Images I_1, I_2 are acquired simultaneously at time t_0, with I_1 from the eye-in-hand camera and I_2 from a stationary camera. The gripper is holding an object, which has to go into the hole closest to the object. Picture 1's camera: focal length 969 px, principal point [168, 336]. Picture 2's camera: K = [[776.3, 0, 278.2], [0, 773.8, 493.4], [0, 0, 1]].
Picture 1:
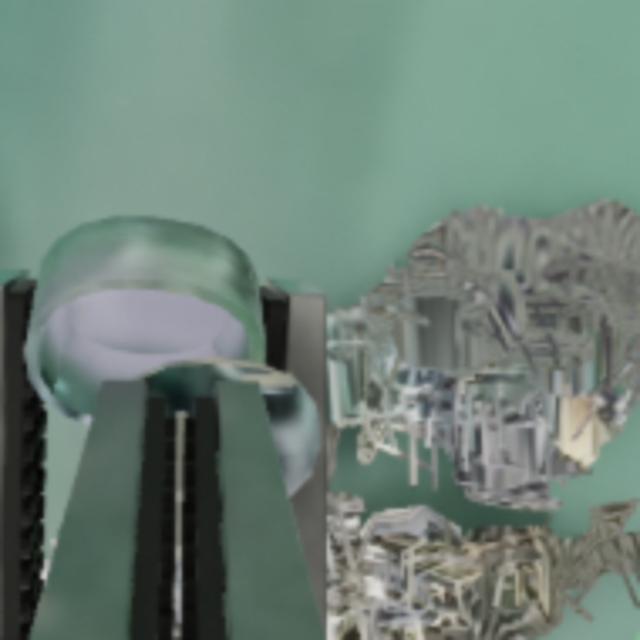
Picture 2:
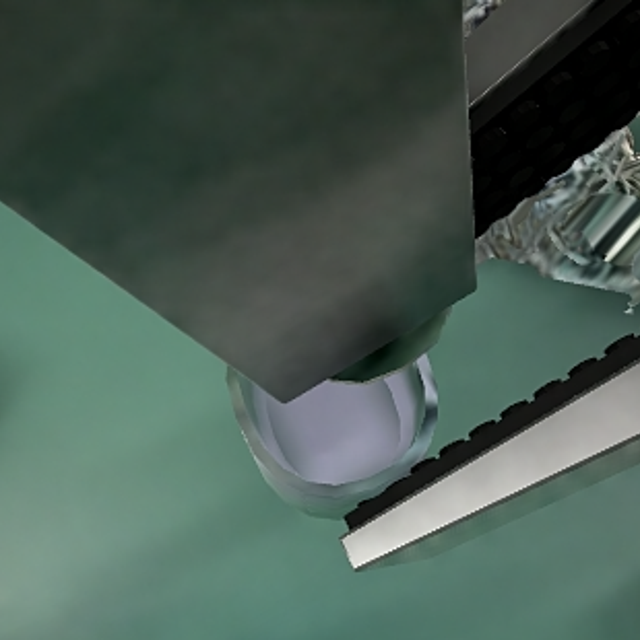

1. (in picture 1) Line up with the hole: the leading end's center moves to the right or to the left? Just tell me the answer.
left
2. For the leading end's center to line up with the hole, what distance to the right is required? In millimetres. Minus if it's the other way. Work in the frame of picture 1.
-7.6
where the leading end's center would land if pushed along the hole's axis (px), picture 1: [211, 404]
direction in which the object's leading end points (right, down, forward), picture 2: [0.29, 0.13, 0.95]
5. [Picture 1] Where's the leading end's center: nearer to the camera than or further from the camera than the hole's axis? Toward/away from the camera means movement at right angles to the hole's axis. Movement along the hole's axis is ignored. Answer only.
further
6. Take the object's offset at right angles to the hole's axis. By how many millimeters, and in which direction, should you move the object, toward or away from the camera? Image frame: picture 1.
6.9 mm toward the camera
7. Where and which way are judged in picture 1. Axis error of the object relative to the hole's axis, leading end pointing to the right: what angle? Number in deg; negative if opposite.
1
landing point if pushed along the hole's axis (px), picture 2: [352, 303]
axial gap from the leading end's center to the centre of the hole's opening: 5.0 mm
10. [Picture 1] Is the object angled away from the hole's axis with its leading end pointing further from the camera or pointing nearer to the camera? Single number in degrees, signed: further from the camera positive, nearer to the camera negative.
13
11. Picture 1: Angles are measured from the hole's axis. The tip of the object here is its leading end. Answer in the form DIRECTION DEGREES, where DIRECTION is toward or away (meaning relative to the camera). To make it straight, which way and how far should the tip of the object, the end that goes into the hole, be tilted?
toward 13
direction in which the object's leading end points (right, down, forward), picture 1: [0.02, -0.45, 0.89]
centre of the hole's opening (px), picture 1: [144, 361]
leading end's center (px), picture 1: [213, 436]
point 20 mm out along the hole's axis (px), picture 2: [324, 295]
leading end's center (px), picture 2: [352, 281]
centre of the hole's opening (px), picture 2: [331, 383]
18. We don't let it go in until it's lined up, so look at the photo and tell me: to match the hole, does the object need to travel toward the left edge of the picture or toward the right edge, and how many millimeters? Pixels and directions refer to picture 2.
Toward the left edge, 2.8 mm
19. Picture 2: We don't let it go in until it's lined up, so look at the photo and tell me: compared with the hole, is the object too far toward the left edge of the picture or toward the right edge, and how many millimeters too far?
Toward the right edge, 2.8 mm
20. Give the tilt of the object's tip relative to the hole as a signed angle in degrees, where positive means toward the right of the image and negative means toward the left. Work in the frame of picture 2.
+12°
